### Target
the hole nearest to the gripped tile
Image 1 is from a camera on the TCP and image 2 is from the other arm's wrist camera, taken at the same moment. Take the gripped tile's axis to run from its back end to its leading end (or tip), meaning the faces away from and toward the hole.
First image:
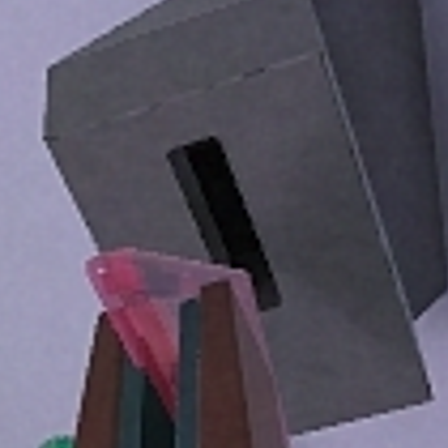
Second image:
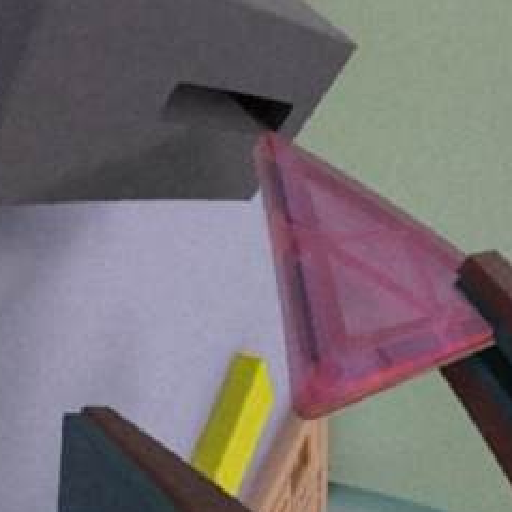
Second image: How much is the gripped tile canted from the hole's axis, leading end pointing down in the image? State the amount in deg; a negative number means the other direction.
3
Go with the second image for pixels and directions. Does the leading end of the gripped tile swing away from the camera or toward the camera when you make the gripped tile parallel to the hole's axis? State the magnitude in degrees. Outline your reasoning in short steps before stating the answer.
If it were straight, the gripped tile would be seen about 63° from end-on
It's seen about 62° from end-on
Its back end leans 63 - 62 = 1° toward the camera, so its leading end points away from the camera
So: 1° toward
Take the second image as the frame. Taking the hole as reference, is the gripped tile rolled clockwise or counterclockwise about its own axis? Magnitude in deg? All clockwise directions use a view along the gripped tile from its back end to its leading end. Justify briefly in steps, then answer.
Across its leading end, its midline runs from [253, 153] to [267, 128]
Matched to the hole, that would run from [253, 153] to [268, 128]
So it's rolled about 1° counterclockwise
So: 1° counterclockwise
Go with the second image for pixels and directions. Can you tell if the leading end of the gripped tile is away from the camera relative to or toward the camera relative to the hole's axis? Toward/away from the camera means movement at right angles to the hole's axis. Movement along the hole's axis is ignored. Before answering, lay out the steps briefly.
The second image: leading end at [260, 140], hole at [231, 111]
The first image: leading end at [232, 277], hole at [227, 231]
Let g be the gap along the axis, d the offset away from the second image's camera, and s the offset downward in the second image
s ≈ 0.2 mm
In the second image it looks 7.5 mm out along the axis: 0.87 g + 0.5 d = 7.5
In the first image it looks 7.9 mm out along the axis: 0.62 g - 0.78 d + 0.11 s = 7.9
Solving: g = 9.9 mm, d = -2.2 mm
So: Toward
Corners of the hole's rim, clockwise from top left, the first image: [164, 151], [217, 134], [284, 305], [236, 318]
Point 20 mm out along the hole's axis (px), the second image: [300, 179]
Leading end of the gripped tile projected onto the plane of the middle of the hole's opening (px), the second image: [226, 108]
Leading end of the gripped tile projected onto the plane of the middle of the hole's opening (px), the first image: [228, 241]
